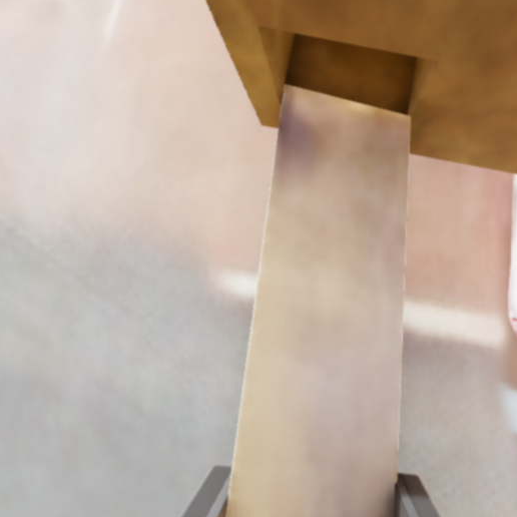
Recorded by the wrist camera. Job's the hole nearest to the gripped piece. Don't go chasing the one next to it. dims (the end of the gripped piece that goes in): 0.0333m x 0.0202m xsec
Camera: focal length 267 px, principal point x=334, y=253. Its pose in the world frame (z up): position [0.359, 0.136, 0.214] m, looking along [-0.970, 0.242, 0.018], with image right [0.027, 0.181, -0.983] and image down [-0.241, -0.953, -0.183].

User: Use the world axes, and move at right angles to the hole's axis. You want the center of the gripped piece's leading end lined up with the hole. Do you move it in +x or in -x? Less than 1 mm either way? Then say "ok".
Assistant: +x
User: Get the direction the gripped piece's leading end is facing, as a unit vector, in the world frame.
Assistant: [0.06, 0.99, 0.09]
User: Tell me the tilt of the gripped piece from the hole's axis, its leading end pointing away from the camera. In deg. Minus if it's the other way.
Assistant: +6
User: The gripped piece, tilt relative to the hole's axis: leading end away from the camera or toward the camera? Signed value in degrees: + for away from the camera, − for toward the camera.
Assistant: +6
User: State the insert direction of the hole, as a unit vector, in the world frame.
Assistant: [0.16, 0.99, 0.00]
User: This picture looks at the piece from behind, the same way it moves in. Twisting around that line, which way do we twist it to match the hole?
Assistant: Counterclockwise.
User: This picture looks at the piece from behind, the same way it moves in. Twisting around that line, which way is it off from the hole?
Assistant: Clockwise.
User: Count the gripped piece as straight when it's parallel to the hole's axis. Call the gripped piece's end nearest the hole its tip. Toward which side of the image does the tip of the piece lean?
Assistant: Left
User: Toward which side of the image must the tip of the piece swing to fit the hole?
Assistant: Right
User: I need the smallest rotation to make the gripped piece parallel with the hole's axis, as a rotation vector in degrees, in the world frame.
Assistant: [-5, 1, -6]
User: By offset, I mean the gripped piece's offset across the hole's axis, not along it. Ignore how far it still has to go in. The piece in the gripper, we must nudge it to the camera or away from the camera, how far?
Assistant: To the camera, 8.7 mm.
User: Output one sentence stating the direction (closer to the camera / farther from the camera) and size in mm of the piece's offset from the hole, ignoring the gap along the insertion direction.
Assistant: The piece is 8.7 mm farther from the camera.
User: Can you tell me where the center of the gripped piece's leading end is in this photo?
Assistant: x=341, y=125
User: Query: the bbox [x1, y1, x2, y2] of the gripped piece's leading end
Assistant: [281, 83, 412, 154]
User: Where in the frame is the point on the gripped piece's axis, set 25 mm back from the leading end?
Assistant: x=333, y=208
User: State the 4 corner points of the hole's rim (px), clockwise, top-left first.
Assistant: x=257, y=25, x=439, y=61, x=405, y=128, x=279, y=104
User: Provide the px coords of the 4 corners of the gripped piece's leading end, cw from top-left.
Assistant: x=284, y=83, x=412, y=115, x=382, y=154, x=281, y=133
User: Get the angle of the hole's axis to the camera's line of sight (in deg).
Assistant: 54°
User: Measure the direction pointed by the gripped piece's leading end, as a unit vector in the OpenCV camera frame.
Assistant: [0.09, -0.98, 0.18]
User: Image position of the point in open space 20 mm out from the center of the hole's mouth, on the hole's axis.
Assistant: x=330, y=161
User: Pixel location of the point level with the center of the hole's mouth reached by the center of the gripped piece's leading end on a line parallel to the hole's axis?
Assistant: x=344, y=108
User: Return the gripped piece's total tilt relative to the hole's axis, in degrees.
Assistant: 8°
